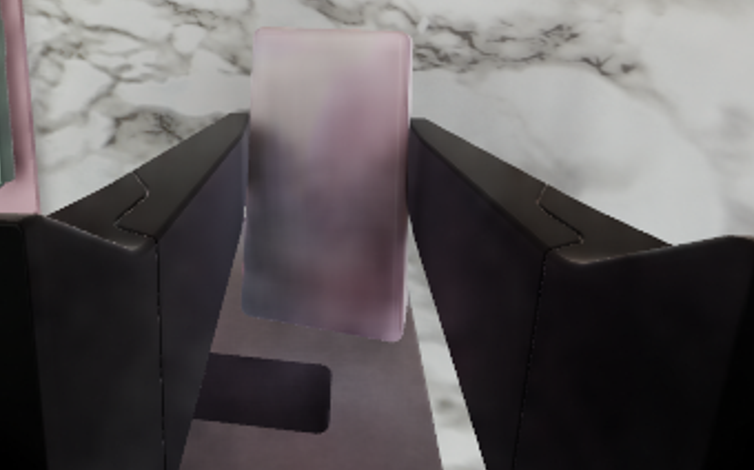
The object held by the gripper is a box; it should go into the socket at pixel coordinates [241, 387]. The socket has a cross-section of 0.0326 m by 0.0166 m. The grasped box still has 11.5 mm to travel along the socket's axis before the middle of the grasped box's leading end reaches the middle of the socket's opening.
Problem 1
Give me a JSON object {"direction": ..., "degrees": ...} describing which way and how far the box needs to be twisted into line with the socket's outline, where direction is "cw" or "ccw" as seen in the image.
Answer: {"direction": "ccw", "degrees": 10}
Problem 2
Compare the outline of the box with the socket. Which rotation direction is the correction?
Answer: Counterclockwise
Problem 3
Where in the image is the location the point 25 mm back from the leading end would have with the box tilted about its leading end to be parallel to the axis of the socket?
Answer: [330, 183]
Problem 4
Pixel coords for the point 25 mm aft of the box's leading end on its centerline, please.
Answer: [329, 179]
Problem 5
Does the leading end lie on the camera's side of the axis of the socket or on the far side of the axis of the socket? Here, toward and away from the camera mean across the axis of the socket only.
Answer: Far side
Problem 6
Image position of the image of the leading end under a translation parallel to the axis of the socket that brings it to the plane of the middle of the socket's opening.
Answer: [322, 374]
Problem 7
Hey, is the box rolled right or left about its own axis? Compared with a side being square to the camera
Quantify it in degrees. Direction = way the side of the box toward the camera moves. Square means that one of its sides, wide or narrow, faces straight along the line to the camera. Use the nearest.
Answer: 11° left
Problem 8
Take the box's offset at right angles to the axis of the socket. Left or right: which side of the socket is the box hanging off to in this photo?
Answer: right
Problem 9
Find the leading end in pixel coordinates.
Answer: [324, 314]
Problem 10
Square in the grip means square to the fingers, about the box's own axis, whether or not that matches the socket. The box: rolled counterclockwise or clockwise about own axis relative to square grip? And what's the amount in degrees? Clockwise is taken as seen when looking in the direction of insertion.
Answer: 15° clockwise
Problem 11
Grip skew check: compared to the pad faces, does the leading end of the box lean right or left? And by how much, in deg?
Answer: 1° left
